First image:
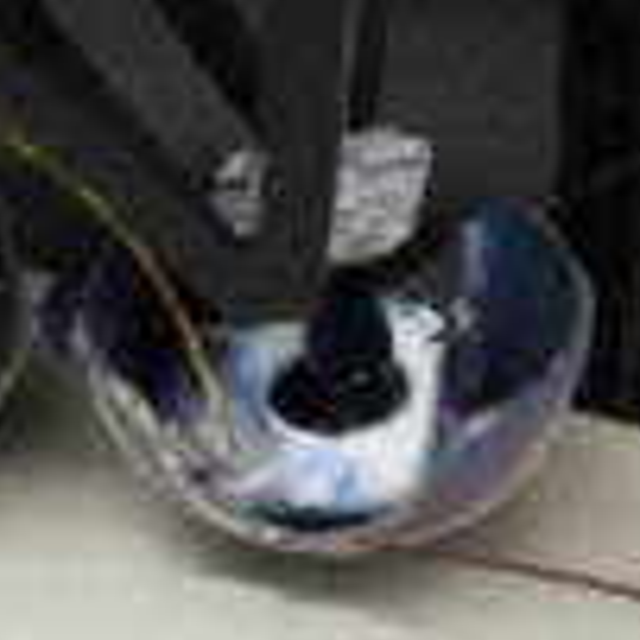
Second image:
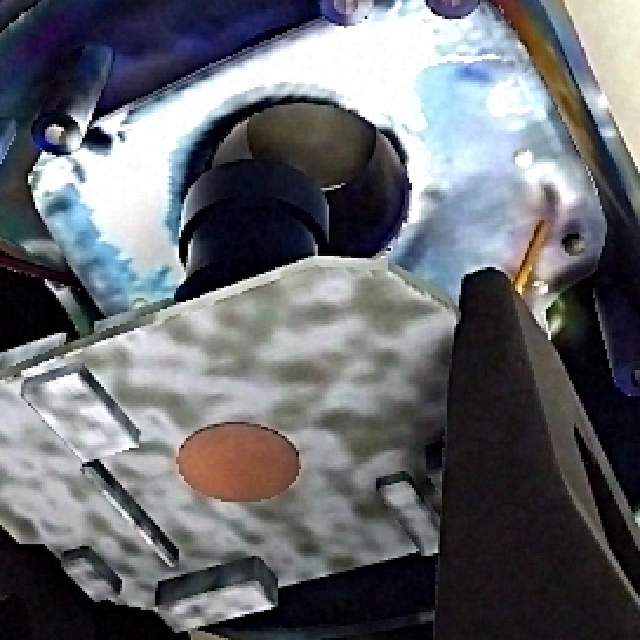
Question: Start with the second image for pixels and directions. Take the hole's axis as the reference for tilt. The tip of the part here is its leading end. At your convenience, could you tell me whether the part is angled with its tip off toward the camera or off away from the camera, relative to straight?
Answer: Toward
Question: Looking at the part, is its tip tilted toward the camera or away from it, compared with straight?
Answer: toward
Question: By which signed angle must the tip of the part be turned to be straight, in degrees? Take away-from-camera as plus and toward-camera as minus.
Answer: +9.6°
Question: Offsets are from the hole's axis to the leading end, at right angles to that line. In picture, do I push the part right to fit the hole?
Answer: Yes
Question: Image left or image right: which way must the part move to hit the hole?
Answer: Image right
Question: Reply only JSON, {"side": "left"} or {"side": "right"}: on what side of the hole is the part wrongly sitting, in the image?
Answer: {"side": "left"}
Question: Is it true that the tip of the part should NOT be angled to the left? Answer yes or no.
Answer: yes
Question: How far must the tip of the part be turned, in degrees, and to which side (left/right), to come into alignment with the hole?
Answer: 2.7 degrees, right
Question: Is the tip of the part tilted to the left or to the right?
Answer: The tip is tilted to the left.
